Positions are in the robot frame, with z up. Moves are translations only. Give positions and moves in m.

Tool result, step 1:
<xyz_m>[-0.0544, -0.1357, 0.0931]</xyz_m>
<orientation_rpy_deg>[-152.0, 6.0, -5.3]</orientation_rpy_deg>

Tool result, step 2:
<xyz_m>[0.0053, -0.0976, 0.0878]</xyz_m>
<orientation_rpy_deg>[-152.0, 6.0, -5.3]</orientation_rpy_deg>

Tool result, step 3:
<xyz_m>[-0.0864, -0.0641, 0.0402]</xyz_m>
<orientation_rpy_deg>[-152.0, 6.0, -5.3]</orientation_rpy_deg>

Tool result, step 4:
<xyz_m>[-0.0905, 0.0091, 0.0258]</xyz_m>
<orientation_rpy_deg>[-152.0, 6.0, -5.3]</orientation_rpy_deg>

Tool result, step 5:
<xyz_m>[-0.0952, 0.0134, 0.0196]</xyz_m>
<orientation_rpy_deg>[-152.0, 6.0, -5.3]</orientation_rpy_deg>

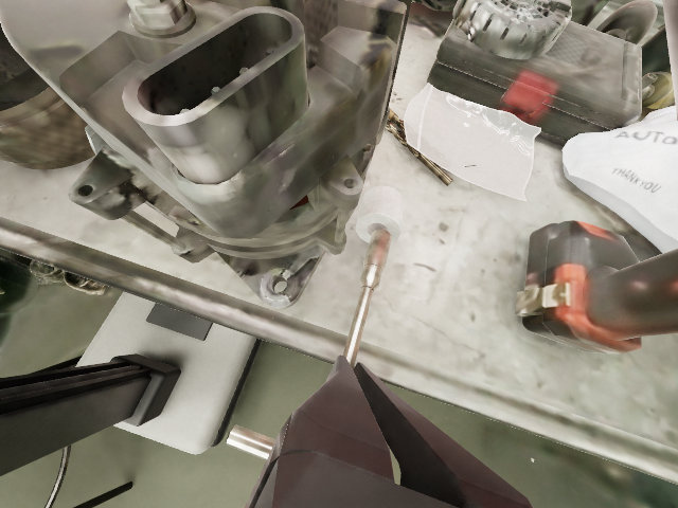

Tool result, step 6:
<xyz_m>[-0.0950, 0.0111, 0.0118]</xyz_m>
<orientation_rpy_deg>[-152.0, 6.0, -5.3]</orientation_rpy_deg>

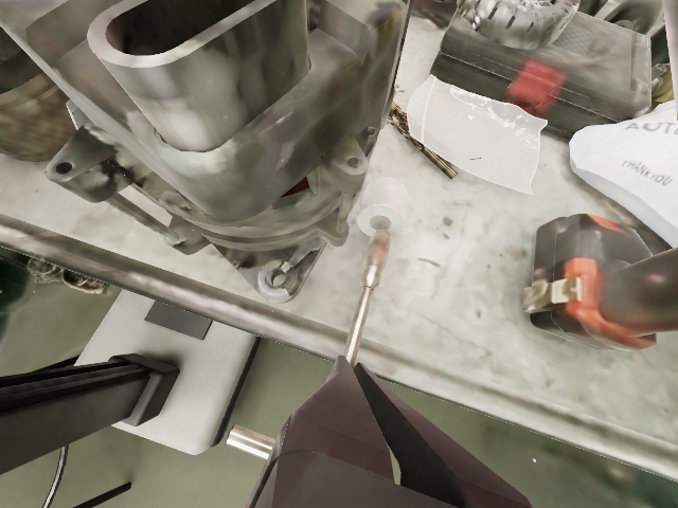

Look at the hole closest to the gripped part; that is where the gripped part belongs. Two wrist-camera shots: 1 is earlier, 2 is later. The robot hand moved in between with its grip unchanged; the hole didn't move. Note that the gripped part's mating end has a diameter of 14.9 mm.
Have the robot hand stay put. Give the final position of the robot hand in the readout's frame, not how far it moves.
[-0.0950, 0.0111, 0.0118]
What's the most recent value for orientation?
[-152.0, 6.0, -5.3]
